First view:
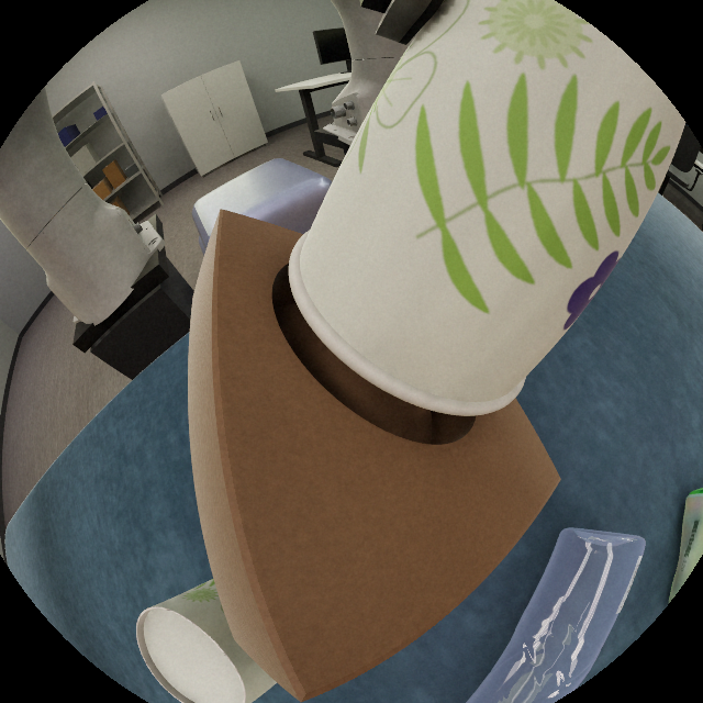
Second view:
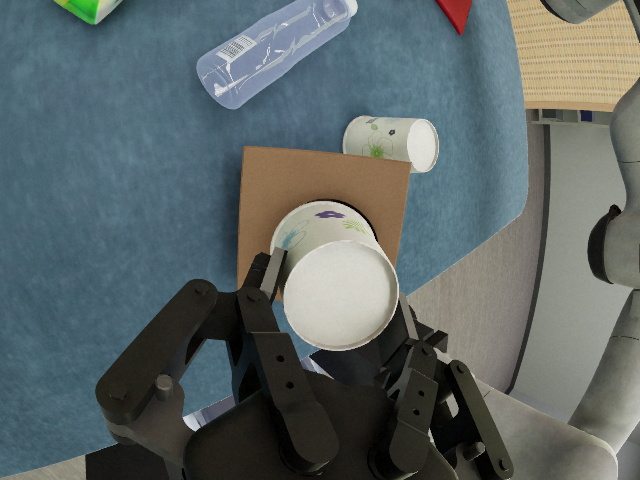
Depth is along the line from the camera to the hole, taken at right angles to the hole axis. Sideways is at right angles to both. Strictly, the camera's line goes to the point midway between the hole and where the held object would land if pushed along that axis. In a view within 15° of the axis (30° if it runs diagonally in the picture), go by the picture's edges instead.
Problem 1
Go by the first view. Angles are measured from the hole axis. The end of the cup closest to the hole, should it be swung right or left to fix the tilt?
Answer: It should be swung left.
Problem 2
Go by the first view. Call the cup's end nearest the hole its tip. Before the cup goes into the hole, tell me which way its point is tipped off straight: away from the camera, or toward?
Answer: Away
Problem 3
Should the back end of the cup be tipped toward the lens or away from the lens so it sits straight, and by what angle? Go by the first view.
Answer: Away from the lens, 15°
